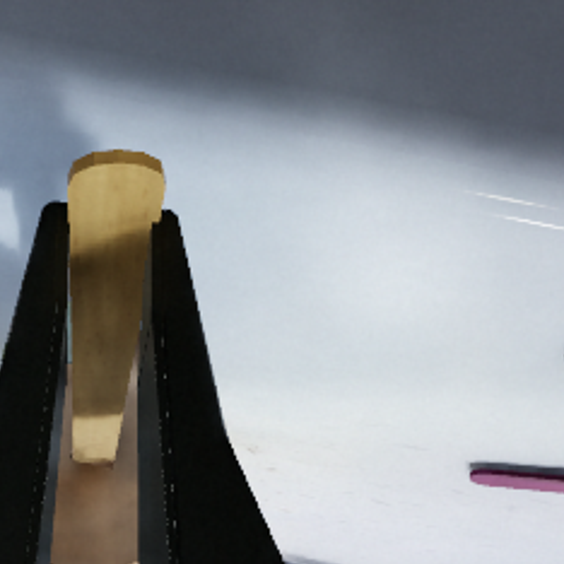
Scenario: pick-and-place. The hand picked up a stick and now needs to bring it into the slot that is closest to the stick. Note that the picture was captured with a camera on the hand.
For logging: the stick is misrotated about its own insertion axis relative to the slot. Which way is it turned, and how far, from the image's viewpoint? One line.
counterclockwise 15 degrees
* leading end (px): [93, 459]
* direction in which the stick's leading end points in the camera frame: [-0.04, 0.53, 0.84]
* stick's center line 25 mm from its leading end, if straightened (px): [97, 430]
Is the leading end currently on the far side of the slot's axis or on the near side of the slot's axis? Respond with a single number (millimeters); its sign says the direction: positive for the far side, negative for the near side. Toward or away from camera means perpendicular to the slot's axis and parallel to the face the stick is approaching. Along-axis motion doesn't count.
-0.3
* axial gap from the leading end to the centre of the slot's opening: 0.9 mm
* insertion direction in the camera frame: [-0.05, 0.57, 0.82]
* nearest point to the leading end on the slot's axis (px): [92, 457]
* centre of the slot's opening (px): [92, 458]
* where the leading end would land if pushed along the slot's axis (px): [93, 459]
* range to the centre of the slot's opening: 20.6 cm
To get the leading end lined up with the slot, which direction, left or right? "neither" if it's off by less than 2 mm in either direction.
neither
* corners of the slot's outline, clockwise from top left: [72, 448], [114, 459], [112, 469], [70, 458]
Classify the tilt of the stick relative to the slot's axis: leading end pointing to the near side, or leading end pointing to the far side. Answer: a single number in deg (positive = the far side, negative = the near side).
+3
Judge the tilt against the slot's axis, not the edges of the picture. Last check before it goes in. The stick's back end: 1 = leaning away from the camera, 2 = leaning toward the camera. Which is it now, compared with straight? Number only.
2
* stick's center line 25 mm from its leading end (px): [95, 435]
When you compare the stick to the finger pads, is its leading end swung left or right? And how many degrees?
0 deg
